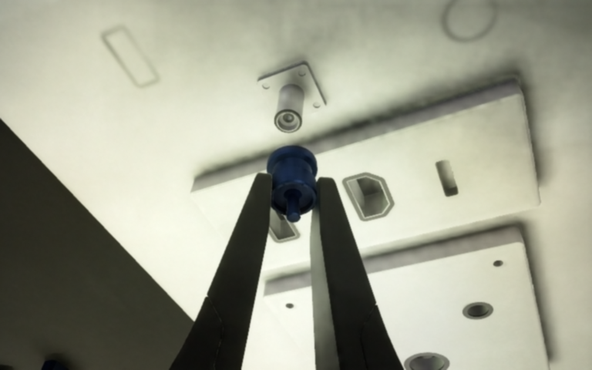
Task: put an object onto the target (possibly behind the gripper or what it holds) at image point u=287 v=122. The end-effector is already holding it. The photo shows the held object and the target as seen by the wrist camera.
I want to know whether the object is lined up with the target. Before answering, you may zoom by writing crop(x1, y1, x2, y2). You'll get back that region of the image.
crop(160, 80, 330, 250)
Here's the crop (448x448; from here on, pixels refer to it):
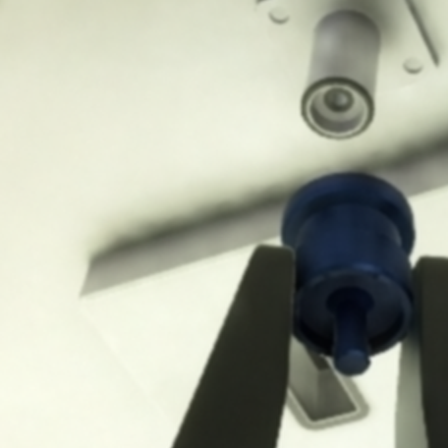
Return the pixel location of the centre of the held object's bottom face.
[347, 222]
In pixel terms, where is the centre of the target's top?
[337, 111]
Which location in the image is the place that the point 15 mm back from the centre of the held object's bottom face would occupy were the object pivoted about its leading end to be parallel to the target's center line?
[336, 316]
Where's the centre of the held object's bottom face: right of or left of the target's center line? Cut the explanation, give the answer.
right
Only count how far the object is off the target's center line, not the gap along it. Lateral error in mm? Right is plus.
2.7 mm
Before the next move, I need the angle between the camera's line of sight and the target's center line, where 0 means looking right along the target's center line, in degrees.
34°
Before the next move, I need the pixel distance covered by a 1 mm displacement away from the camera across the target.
7.4
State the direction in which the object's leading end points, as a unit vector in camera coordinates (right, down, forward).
[-0.02, -0.66, 0.75]
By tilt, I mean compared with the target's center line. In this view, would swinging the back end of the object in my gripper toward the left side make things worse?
No
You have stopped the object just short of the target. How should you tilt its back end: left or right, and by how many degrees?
Left, 5°
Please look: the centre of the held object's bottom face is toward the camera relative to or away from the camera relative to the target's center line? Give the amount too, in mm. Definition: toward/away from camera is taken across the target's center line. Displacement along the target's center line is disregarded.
away, 5.6 mm
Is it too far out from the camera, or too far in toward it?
Too far out from the camera, 5.6 mm.
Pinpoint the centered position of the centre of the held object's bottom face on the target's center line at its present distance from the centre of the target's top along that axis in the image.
[327, 178]
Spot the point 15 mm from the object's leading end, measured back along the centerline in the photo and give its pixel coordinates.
[350, 316]
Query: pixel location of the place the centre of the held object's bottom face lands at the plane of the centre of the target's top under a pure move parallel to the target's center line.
[355, 153]
